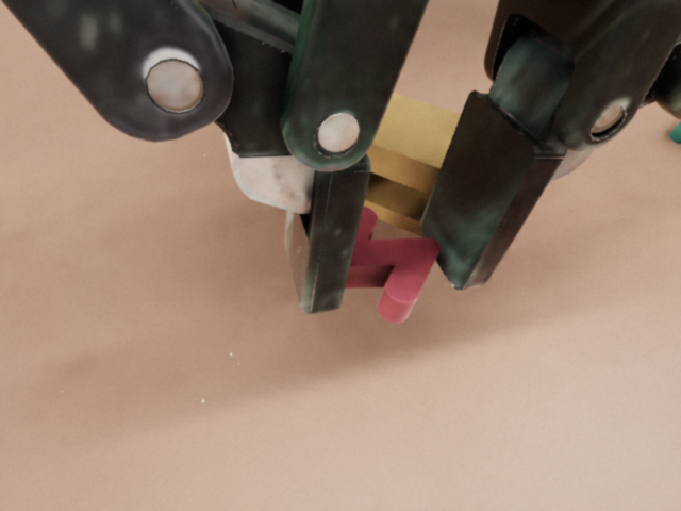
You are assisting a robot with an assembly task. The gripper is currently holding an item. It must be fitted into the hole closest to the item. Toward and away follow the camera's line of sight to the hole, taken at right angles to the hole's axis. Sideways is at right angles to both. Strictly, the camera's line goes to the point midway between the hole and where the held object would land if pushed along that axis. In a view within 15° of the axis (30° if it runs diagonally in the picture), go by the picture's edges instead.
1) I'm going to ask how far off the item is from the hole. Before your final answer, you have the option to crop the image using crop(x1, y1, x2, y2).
crop(290, 100, 510, 320)
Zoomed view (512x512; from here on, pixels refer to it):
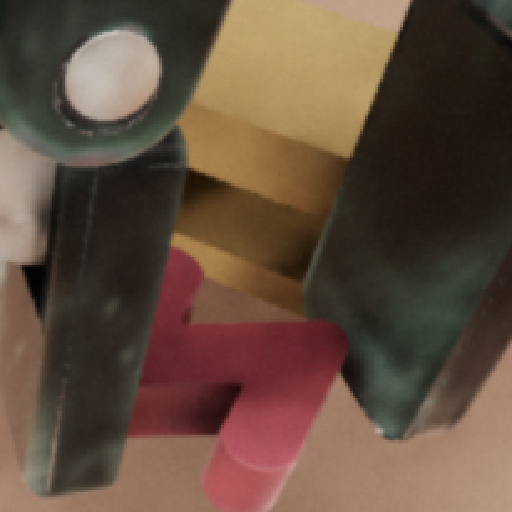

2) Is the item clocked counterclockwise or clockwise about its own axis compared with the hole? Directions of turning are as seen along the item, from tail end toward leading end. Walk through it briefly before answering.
Across its leading end, its midline runs from (149, 265) to (339, 351)
Matched to the hole, that would run from (148, 270) to (342, 346)
So it's rolled about 4° clockwise
Answer: Clockwise

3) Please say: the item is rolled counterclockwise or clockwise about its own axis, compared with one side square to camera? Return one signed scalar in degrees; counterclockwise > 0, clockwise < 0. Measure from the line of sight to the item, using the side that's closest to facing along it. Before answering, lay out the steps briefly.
Across its leading end, its midline runs from (149, 265) to (339, 351)
Square to the camera, that would run from (152, 256) to (334, 360)
So it's rolled about 7° counterclockwise
Answer: 7

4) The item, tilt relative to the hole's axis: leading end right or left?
Left

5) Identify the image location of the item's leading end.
(242, 307)

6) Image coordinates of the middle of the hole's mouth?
(244, 225)

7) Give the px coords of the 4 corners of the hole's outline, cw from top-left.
(153, 154), (358, 232), (334, 296), (142, 218)

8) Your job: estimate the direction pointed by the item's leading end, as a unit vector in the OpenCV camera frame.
[0.44, -0.64, 0.64]

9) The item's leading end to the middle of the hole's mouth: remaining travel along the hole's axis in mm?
11.0 mm

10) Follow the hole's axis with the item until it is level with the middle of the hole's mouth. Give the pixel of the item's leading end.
(277, 254)

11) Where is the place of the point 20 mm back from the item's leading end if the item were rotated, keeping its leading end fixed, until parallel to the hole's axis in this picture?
(164, 425)
